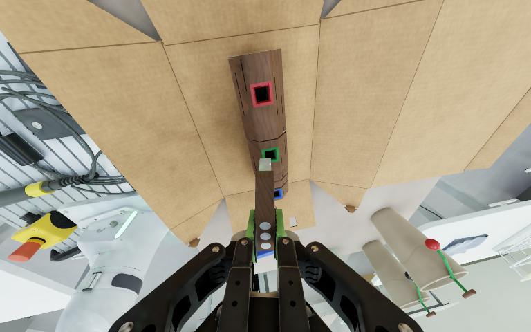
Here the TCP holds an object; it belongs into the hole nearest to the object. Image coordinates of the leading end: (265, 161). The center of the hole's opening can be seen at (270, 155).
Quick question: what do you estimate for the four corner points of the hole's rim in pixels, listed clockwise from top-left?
(264, 151), (275, 149), (276, 159), (265, 161)
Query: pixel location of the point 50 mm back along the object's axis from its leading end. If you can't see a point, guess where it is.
(264, 189)
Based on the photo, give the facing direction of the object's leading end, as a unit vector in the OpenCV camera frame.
[0.01, -0.49, 0.87]
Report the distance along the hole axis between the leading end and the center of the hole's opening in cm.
1.57 cm
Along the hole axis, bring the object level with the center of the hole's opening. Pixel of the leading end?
(263, 154)
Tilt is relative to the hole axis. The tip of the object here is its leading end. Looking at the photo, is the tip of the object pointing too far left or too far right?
It's pointing too far right.
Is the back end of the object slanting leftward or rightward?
It slants leftward.
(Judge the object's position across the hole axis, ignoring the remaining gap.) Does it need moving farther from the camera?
Yes.
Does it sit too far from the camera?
No.
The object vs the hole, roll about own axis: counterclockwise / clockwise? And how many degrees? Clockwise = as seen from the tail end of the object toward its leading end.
Unclear from this view: probably between 22° clockwise and 7° counterclockwise. I'd look again from closer, or from another side.
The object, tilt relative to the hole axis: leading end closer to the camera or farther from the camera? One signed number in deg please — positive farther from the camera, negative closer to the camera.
9
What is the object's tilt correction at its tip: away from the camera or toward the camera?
The tip needs 9° toward the camera.
